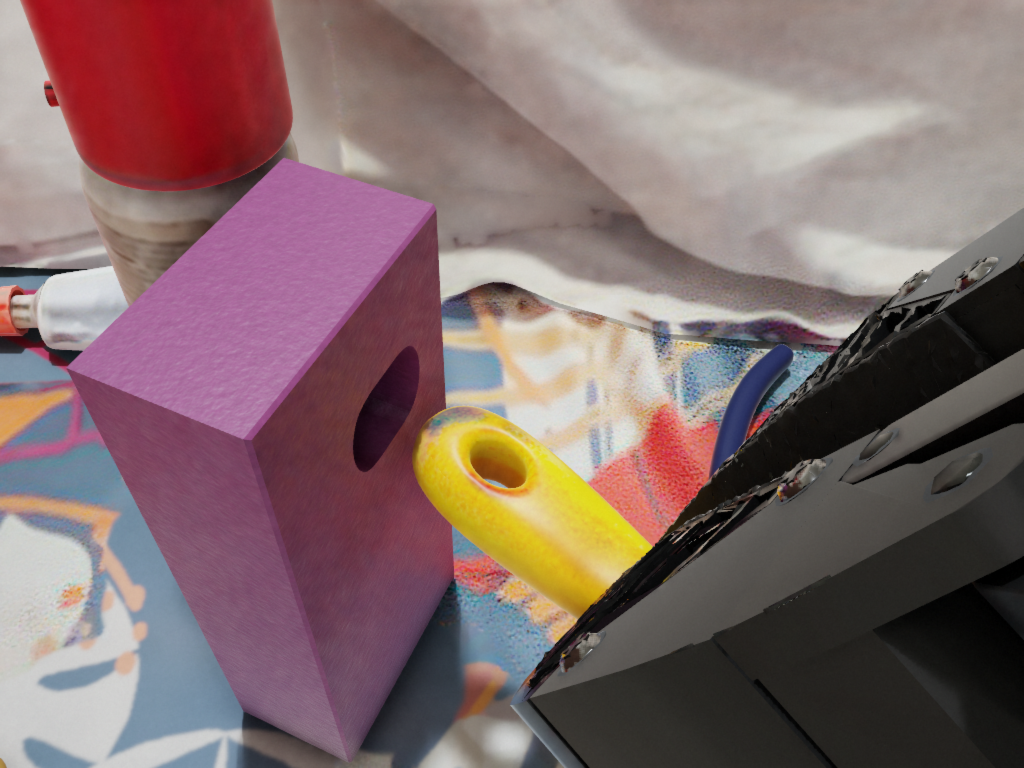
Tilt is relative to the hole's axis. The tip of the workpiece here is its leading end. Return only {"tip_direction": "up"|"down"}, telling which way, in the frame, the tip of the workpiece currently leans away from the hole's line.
{"tip_direction": "up"}
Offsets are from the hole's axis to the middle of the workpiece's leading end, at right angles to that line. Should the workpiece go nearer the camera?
Yes
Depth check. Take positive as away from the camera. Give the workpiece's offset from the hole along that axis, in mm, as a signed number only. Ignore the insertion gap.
+14
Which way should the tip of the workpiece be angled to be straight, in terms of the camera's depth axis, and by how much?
Toward the camera, 7°
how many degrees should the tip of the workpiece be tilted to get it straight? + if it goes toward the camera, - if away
+7°
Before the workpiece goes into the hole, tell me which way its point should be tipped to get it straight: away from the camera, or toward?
Toward
